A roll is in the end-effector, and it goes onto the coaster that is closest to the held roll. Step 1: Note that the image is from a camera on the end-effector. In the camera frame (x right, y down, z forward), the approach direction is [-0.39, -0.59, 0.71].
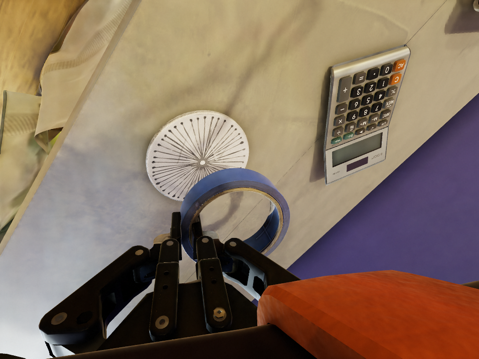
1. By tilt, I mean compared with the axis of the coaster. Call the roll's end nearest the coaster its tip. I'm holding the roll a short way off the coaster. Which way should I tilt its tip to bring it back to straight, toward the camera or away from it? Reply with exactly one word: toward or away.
toward
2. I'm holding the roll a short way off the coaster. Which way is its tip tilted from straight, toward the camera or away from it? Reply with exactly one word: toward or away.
away
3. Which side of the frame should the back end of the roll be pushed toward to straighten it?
Right
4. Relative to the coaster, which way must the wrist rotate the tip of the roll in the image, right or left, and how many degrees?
Left, 5 degrees
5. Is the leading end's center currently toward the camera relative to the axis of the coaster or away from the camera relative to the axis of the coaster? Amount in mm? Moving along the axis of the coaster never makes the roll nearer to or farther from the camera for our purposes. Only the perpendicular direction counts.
Away, 30.5 mm
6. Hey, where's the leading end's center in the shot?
x=231, y=212
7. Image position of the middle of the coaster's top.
x=202, y=163
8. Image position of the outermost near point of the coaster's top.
x=178, y=118
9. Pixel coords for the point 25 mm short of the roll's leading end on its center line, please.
x=237, y=229
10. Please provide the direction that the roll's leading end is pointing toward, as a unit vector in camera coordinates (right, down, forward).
[-0.24, -0.44, 0.87]
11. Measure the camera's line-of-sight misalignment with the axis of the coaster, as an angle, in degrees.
37°
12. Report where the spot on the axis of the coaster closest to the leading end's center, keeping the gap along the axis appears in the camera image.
x=218, y=194
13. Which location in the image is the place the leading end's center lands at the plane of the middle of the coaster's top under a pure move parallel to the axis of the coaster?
x=215, y=181
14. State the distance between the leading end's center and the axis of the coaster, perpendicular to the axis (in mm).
30.7 mm
